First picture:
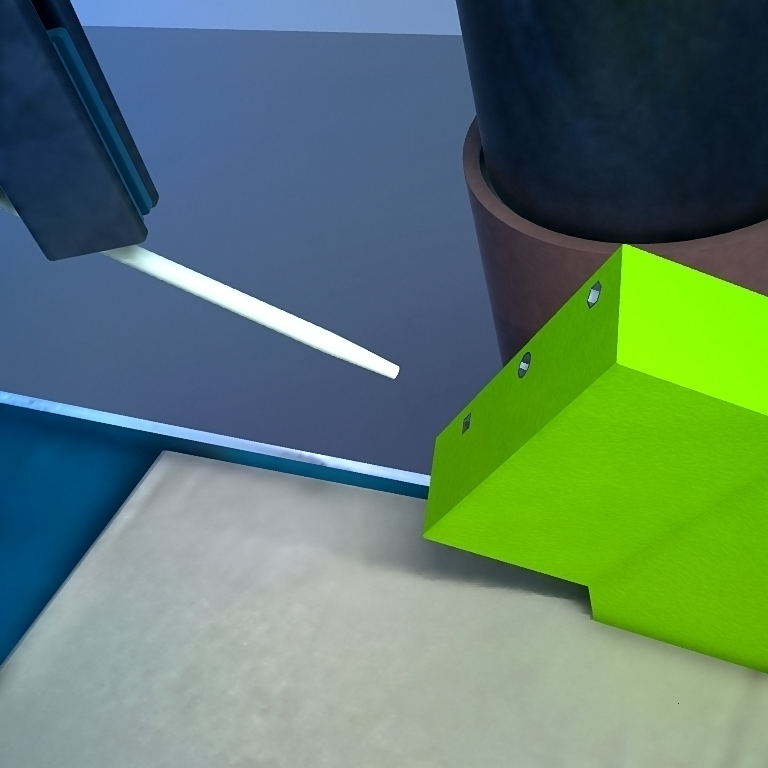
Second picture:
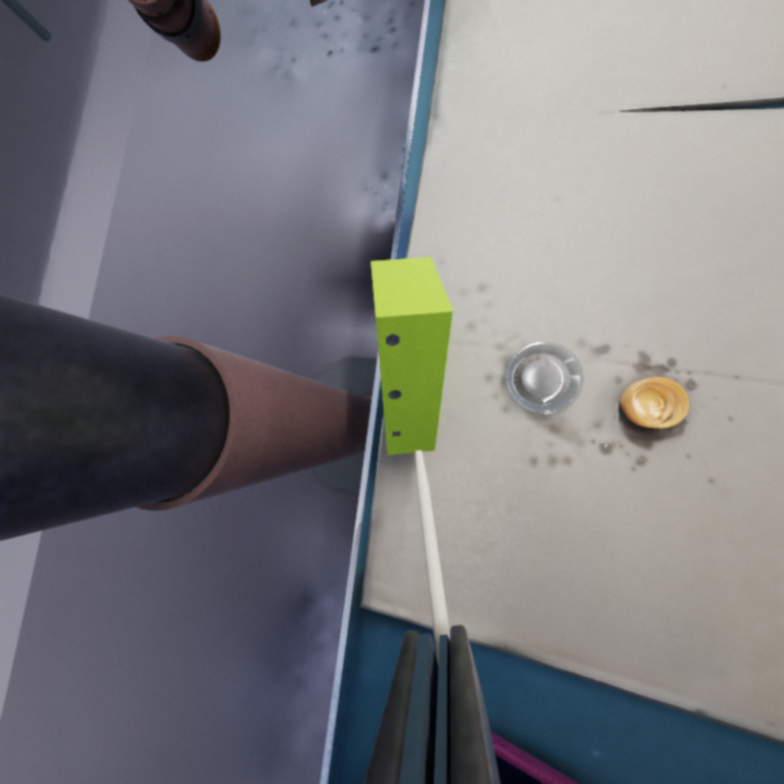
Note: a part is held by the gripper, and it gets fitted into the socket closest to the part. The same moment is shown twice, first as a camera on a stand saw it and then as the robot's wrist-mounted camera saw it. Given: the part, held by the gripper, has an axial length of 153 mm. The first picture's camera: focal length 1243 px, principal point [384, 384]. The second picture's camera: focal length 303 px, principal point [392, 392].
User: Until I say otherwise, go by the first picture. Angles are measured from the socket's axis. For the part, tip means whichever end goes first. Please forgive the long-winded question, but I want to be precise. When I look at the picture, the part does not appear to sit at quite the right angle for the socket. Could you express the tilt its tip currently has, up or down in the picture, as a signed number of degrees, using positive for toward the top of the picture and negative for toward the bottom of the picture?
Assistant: -6°
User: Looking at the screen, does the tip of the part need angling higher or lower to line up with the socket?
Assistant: Higher
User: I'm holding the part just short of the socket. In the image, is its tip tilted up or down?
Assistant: Down
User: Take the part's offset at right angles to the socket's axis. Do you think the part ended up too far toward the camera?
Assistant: No
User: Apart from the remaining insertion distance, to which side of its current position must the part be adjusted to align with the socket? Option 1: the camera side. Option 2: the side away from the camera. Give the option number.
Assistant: 1
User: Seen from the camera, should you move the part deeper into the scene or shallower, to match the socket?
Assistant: Shallower
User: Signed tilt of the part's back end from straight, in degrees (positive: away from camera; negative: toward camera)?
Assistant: -4°
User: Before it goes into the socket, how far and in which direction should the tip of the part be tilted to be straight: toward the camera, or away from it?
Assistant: 4° toward the camera
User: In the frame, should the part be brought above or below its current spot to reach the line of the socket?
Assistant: Above
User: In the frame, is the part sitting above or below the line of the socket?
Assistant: Below
